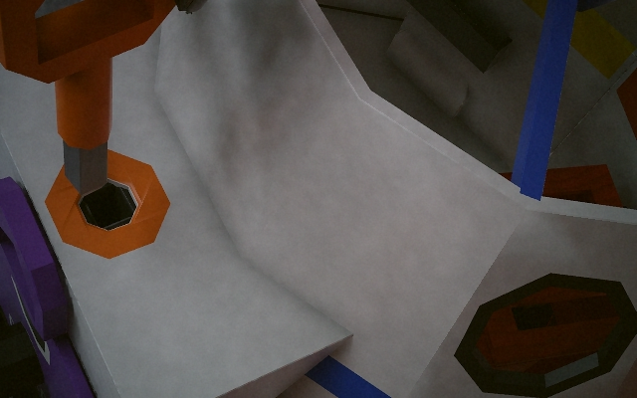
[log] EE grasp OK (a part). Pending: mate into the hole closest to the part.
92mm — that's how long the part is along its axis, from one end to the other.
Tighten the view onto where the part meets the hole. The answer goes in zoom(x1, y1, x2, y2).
zoom(0, 60, 210, 270)
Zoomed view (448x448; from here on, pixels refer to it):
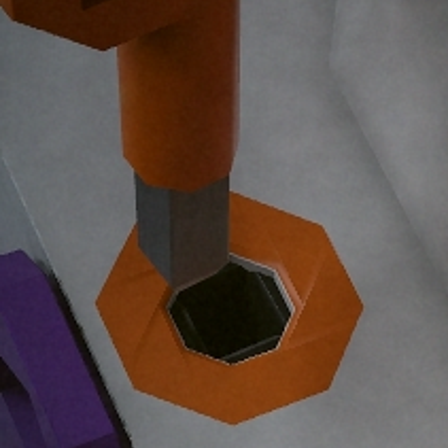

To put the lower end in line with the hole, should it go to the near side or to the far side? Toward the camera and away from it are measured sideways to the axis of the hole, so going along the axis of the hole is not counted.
Far side

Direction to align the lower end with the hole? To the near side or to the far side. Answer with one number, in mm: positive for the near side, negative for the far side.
-5

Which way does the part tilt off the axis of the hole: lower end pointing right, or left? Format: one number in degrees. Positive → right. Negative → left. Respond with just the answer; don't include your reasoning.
3

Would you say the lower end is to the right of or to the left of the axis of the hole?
Left

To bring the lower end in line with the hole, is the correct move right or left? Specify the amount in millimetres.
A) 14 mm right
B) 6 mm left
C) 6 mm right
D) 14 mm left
C

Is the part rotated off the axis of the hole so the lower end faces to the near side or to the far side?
Near side

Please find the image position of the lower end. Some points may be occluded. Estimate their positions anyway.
x=184, y=268

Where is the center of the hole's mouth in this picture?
x=231, y=305

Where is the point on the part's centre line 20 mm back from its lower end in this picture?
x=181, y=162

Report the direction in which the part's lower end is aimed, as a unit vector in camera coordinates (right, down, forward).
[-0.18, 0.60, 0.78]

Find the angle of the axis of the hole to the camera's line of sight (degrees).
27

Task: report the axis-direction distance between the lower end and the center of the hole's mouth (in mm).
18

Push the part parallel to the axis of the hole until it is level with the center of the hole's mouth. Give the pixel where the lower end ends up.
x=179, y=334

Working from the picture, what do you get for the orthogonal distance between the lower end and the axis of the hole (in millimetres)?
8
